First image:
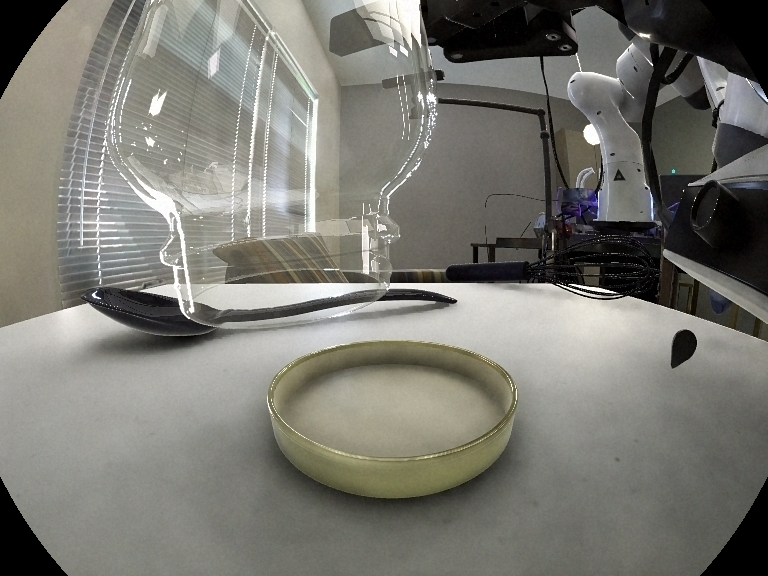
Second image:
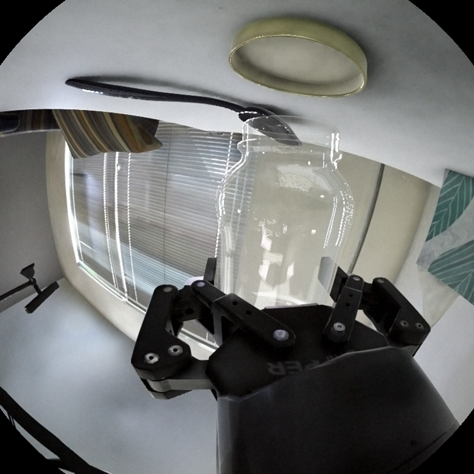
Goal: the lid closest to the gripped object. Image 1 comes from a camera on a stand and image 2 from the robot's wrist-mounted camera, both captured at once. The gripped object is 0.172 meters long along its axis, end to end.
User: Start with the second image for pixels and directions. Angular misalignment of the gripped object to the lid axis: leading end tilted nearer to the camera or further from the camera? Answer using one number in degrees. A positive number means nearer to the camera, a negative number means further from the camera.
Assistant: -1

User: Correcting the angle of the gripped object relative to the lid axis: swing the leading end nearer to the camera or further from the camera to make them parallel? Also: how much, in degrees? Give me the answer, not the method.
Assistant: Nearer, 1°

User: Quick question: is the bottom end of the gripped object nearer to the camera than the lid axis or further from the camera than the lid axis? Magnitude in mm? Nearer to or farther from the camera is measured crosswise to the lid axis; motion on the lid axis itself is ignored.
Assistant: Further, 30.4 mm

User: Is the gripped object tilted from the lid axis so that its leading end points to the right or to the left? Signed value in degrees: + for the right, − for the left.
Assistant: -6

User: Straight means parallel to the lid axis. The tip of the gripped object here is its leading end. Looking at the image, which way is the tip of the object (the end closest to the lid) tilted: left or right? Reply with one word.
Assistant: left
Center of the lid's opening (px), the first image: [392, 379]
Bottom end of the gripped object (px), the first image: [284, 290]
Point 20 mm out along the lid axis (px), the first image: [392, 306]
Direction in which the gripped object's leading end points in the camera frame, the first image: [0.02, 0.96, 0.26]
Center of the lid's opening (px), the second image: [297, 73]
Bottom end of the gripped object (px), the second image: [291, 127]
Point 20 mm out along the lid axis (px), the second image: [292, 108]
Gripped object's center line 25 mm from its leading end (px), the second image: [289, 166]
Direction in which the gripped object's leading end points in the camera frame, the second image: [0.04, -0.94, -0.35]
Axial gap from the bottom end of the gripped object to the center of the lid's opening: 23.3 mm
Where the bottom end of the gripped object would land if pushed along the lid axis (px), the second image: [296, 93]
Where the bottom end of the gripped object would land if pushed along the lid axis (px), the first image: [291, 367]
